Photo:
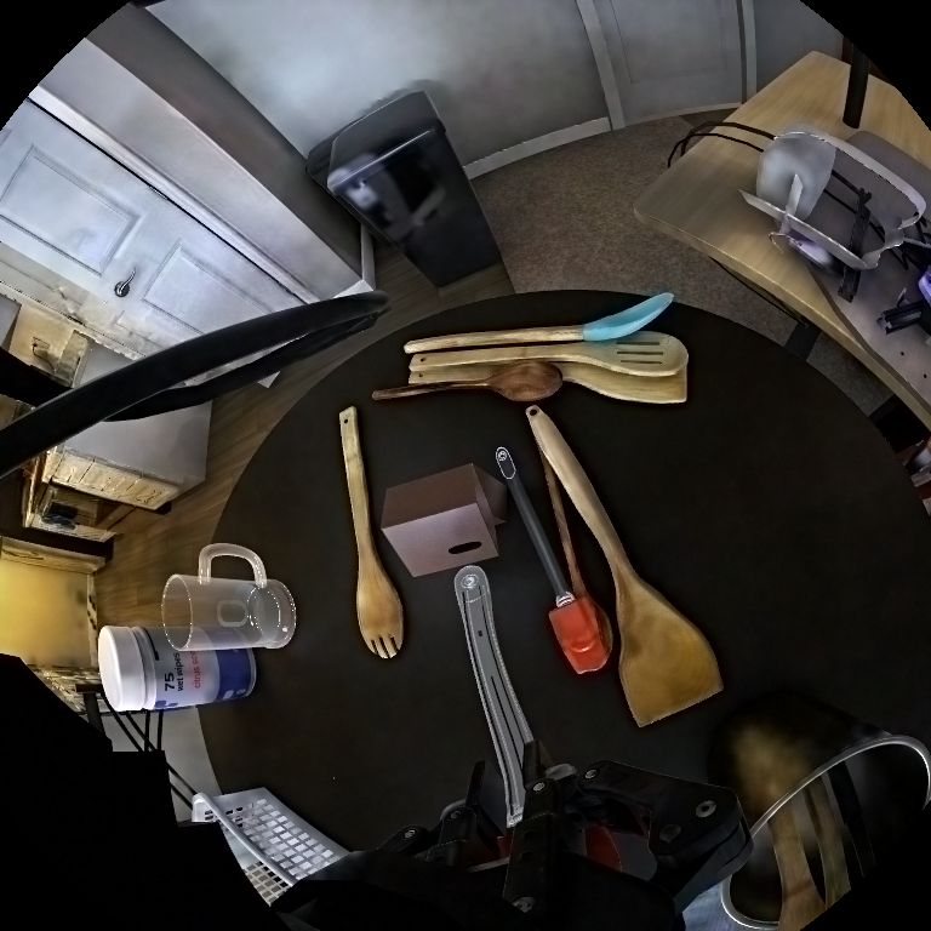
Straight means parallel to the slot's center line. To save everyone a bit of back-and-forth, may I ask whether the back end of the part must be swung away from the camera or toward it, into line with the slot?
Away
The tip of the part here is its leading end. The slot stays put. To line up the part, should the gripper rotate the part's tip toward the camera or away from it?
Rotate the tip 8° toward the camera.
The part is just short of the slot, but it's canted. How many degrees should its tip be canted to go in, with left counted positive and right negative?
-6°
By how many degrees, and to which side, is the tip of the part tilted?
6° to the left
